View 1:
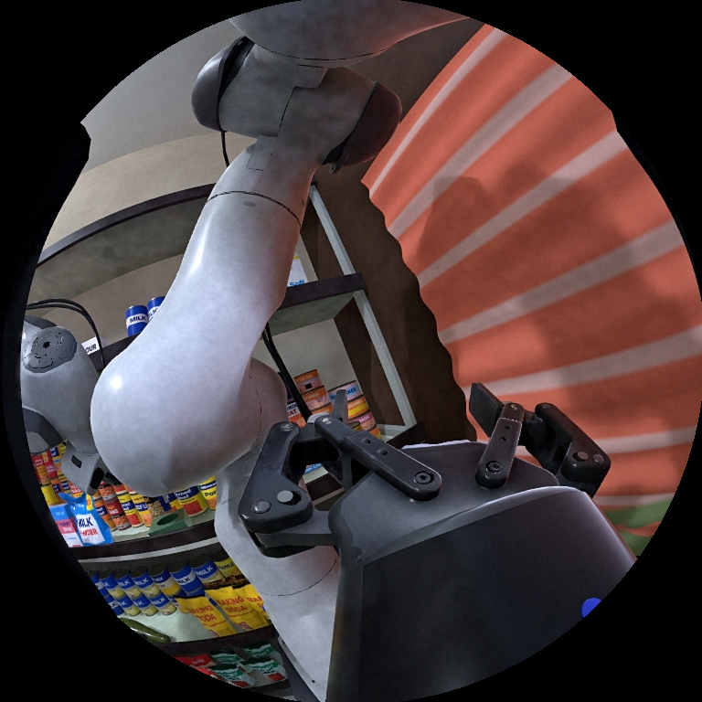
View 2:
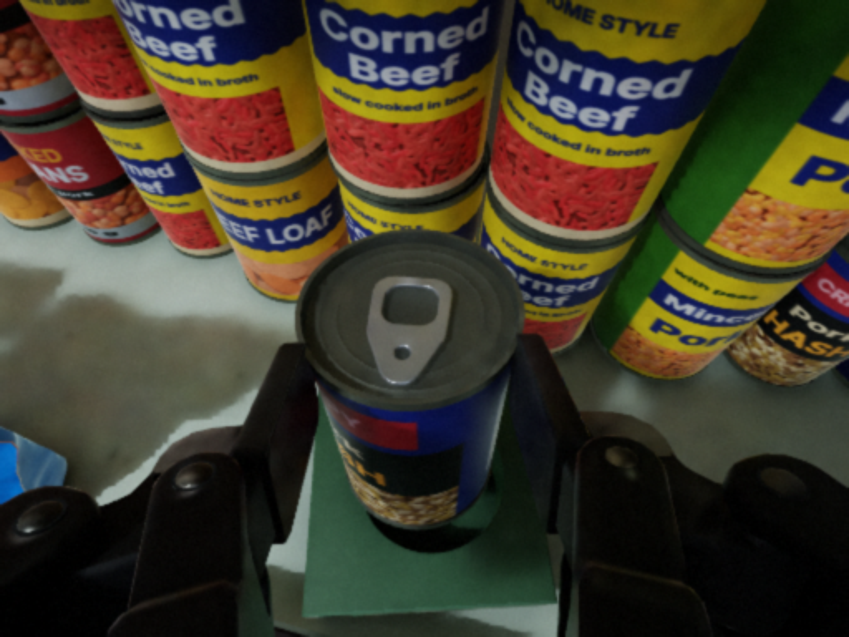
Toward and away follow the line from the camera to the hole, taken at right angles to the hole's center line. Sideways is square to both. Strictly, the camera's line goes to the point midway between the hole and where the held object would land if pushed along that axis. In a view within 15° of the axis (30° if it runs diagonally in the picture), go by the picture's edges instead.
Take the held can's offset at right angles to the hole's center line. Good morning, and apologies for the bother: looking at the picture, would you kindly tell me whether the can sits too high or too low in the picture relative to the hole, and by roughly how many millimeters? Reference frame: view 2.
Too high, by 3.3 mm

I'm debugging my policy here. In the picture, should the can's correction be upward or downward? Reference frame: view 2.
Downward

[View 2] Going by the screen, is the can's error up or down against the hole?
The error is up on the screen.

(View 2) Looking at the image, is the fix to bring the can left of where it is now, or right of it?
The fix is to bring it right.

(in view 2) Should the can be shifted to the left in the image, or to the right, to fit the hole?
It should be shifted to the right.

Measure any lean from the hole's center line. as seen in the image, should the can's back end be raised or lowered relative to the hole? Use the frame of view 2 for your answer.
it should be lowered.
